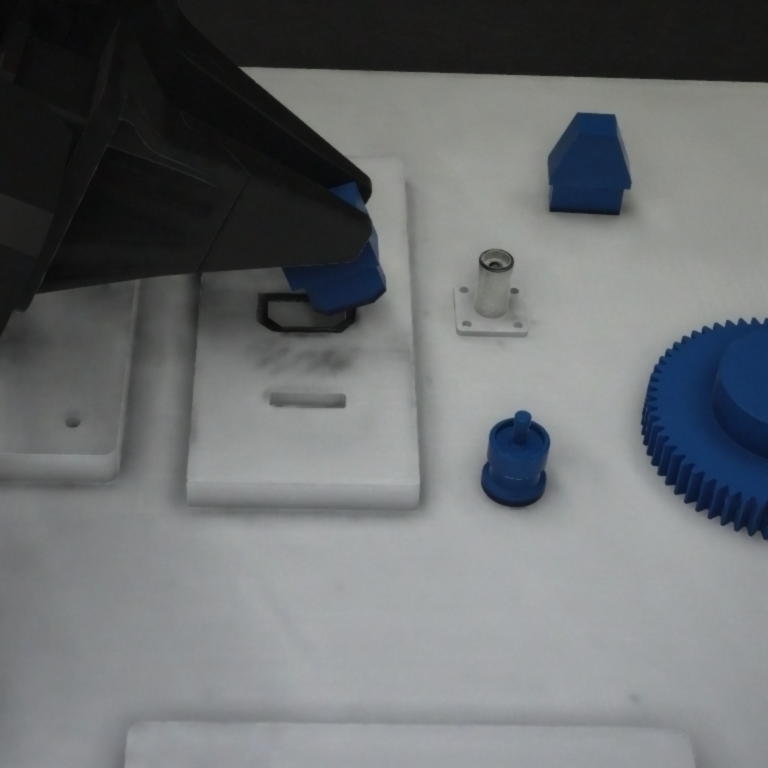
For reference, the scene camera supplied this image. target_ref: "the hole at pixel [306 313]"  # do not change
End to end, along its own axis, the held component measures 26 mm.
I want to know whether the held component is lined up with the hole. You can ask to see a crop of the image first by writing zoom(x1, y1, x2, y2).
zoom(190, 200, 480, 490)
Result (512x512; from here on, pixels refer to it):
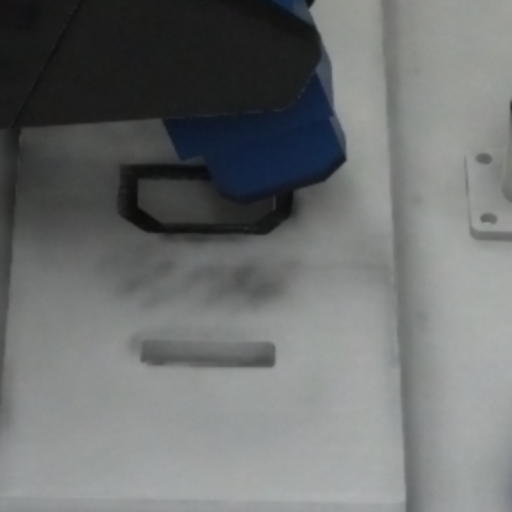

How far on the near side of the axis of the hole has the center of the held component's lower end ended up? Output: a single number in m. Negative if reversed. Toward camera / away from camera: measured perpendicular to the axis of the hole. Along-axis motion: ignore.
+0.0028

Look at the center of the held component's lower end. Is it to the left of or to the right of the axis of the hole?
Right

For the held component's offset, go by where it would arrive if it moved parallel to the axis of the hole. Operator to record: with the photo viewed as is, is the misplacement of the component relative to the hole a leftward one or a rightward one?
Rightward

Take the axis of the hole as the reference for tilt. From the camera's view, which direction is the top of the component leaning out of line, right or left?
Left

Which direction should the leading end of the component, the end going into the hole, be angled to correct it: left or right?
left

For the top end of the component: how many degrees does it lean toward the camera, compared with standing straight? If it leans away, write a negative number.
-5°
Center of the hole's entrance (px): (206, 200)
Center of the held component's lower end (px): (283, 173)
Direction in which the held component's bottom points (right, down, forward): [0.32, 0.73, 0.60]
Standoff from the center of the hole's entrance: 0.0079 m
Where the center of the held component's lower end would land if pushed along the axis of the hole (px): (281, 218)
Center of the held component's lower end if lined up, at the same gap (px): (207, 156)
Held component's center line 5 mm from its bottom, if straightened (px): (285, 145)
